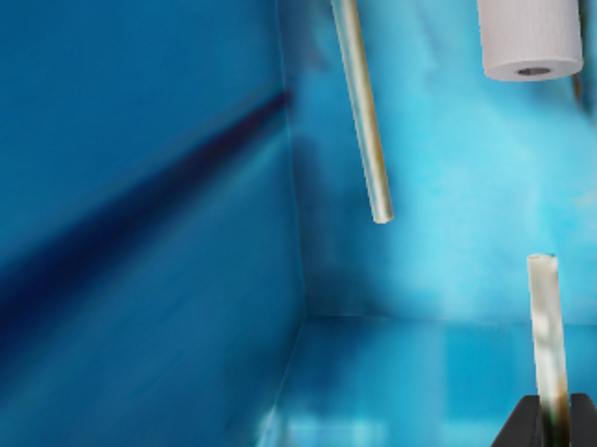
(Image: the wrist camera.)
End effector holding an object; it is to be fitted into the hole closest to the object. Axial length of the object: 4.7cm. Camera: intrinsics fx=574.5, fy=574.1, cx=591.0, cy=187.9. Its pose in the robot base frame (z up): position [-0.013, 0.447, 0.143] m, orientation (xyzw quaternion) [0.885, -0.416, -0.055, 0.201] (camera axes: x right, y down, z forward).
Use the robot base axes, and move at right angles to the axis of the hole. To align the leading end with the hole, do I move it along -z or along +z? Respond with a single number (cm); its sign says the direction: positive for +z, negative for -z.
-0.6
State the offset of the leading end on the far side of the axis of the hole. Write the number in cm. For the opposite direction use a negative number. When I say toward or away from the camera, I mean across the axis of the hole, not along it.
-0.6
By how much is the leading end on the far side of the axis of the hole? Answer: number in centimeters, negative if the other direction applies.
-0.6
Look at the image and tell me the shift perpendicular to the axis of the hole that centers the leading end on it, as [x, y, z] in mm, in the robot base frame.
[-1.0, -2.7, -5.8]
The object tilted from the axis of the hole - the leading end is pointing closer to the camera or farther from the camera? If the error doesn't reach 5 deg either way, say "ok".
ok
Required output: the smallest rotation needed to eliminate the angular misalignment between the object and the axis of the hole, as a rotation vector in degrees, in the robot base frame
[0, 0, 0]
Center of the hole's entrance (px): (534, 71)
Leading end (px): (541, 254)
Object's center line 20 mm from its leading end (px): (550, 367)
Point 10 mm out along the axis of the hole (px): (538, 124)
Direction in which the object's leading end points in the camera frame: [-0.08, -1.00, 0.01]
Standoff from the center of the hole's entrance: 3.4 cm
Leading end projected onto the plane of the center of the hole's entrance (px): (524, 64)
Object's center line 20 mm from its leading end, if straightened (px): (551, 367)
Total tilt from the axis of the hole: 1 deg
